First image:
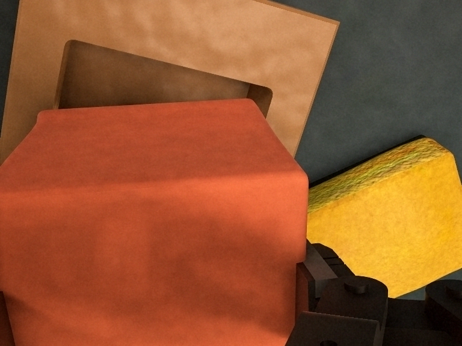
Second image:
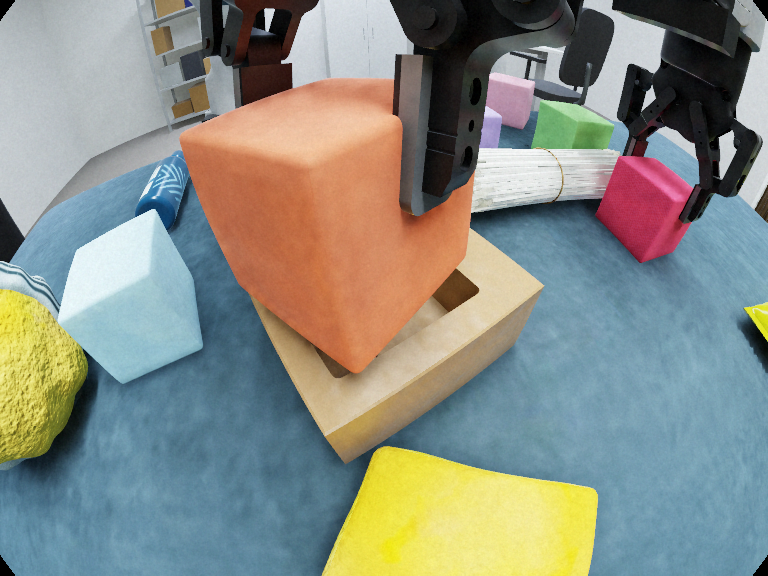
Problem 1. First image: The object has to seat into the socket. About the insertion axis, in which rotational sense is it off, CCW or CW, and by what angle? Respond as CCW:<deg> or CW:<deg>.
CCW:17

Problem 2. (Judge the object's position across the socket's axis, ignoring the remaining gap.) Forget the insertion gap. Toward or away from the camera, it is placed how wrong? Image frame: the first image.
Too far away from the camera

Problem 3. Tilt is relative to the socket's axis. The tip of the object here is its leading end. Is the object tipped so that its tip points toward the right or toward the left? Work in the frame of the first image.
Its tip points toward the right.
